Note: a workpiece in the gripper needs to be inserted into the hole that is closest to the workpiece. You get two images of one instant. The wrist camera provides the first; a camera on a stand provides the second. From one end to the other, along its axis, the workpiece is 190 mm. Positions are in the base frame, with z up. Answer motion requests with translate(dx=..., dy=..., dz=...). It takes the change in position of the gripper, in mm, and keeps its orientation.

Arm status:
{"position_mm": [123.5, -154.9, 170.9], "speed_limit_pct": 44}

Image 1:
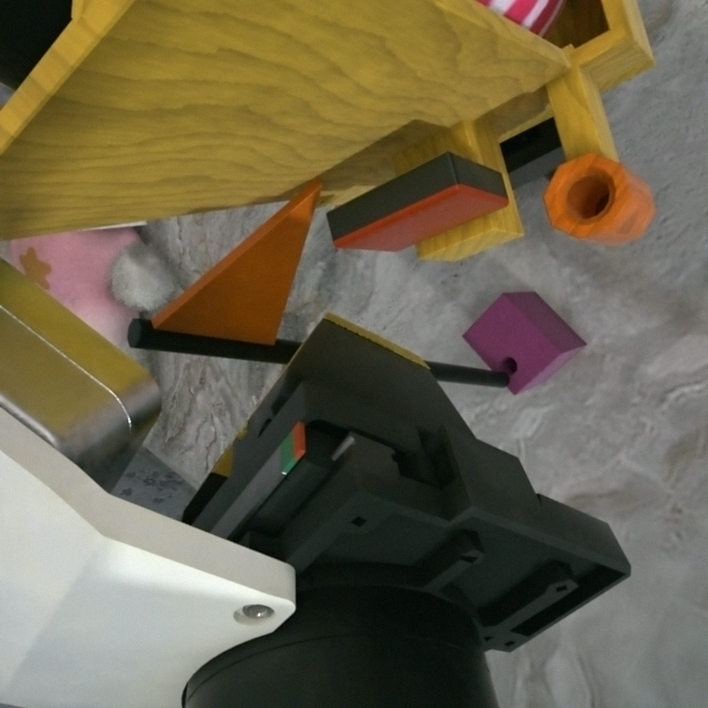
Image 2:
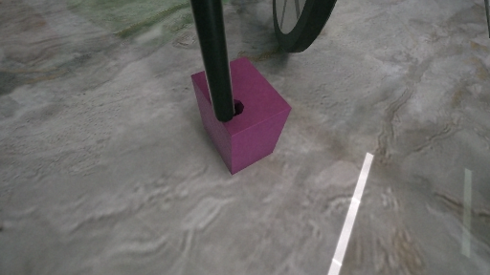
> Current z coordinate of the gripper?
170.9 mm

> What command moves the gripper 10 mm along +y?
translate(dx=0.0, dy=10.0, dz=0.0)

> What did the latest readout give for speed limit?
44%
